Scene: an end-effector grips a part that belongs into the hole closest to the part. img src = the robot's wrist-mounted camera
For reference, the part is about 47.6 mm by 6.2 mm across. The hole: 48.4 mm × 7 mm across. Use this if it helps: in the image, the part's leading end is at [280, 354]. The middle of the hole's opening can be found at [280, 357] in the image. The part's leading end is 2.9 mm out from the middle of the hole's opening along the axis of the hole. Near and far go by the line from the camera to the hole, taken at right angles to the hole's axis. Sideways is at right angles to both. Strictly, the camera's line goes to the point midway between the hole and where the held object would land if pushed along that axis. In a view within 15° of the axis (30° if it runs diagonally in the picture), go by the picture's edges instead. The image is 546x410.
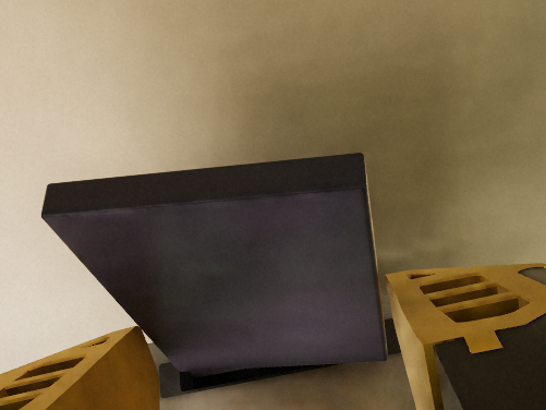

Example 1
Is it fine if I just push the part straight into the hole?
Not yet. Twist the part 8.2° counterclockwise, as seen from its rear end. Then guide it straight in.

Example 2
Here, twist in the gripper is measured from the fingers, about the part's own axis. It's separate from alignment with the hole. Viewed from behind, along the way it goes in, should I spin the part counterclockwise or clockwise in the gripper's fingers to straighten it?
counterclockwise

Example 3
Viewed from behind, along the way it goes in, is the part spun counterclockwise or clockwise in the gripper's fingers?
clockwise
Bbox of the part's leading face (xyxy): [178, 335, 388, 372]
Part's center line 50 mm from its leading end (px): [230, 252]
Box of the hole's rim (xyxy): [178, 323, 388, 392]
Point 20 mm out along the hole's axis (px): [263, 325]
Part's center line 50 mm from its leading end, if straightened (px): [228, 254]
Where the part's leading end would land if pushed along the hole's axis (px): [282, 358]
